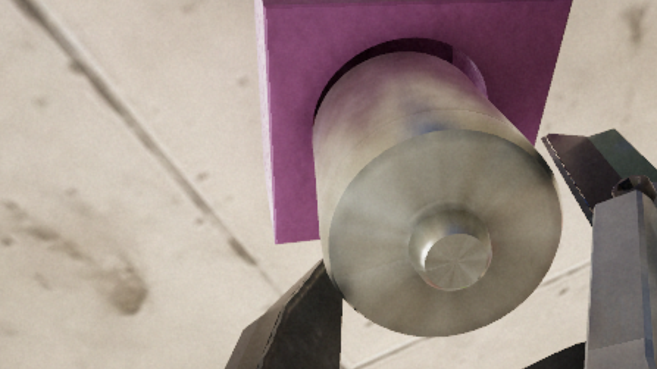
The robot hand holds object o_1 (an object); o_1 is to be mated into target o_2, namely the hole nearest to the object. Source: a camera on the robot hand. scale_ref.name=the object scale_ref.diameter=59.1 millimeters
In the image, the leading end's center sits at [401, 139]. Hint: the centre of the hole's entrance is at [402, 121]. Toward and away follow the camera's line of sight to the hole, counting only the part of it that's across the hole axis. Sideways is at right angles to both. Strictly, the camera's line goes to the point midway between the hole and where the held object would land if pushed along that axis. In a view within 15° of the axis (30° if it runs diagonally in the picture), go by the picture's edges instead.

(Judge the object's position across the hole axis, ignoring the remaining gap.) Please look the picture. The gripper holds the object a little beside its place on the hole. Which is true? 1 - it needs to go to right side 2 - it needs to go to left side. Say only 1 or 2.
1

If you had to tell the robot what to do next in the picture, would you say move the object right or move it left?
I'd say move it right.

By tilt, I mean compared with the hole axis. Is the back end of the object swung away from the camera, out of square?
No
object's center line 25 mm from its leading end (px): [414, 169]
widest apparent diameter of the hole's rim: 182 px
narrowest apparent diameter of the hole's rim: 147 px
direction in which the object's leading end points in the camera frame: [-0.11, -0.40, 0.91]
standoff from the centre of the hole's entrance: 0.0097 m
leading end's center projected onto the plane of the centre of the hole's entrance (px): [394, 124]
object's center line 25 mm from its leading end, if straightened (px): [422, 185]
